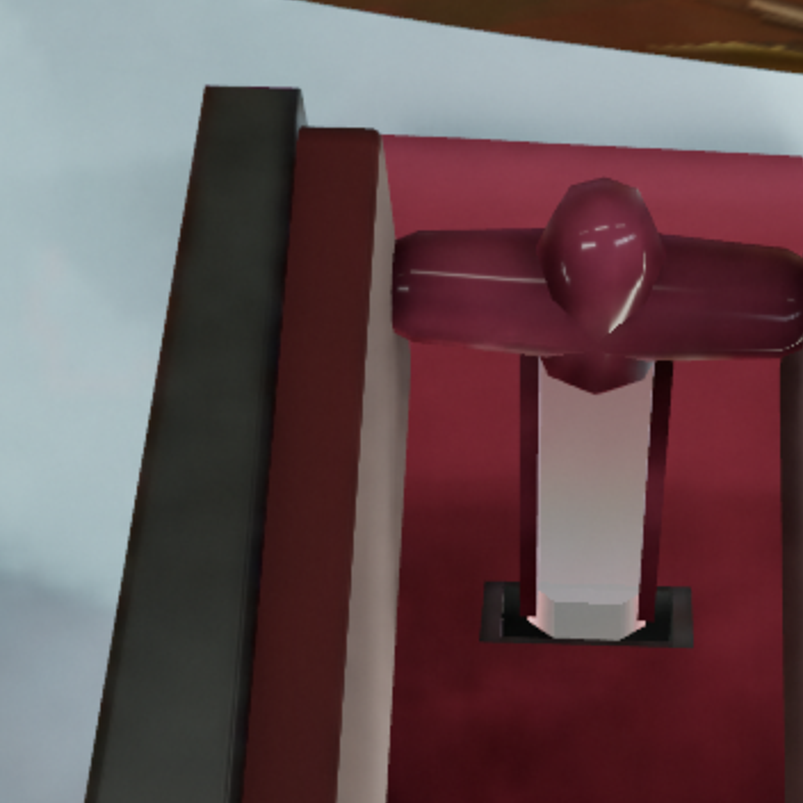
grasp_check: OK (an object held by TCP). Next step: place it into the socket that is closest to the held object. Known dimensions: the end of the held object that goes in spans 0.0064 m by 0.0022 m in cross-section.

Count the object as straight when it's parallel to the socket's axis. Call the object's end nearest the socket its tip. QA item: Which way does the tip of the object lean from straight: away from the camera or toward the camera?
The tip leans 25° away from the camera.
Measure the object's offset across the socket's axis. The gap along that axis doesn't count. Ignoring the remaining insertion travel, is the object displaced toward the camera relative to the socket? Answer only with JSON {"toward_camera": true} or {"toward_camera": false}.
{"toward_camera": true}
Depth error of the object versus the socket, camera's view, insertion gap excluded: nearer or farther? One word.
nearer
